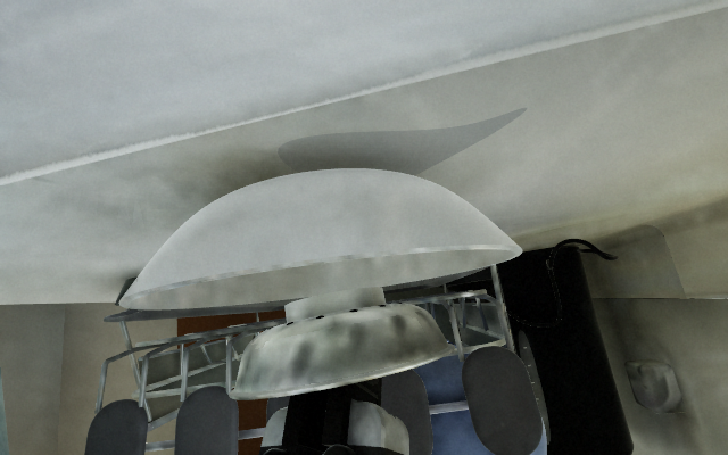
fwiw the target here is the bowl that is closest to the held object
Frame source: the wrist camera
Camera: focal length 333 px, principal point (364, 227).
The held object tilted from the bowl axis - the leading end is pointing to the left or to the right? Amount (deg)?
left, 2 deg

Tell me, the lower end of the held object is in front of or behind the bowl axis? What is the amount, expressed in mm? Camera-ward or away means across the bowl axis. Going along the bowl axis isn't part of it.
Unclear from this view: probably between 4 mm in front and 21 mm behind. A closer look or another angle would help.

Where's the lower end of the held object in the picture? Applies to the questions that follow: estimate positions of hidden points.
(334, 297)

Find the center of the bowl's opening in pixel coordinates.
(333, 284)

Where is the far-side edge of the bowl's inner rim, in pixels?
(334, 292)

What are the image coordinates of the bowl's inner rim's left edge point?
(157, 309)

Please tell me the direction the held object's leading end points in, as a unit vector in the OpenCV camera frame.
[-0.19, -0.94, 0.28]

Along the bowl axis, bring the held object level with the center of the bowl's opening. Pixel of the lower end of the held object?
(332, 283)
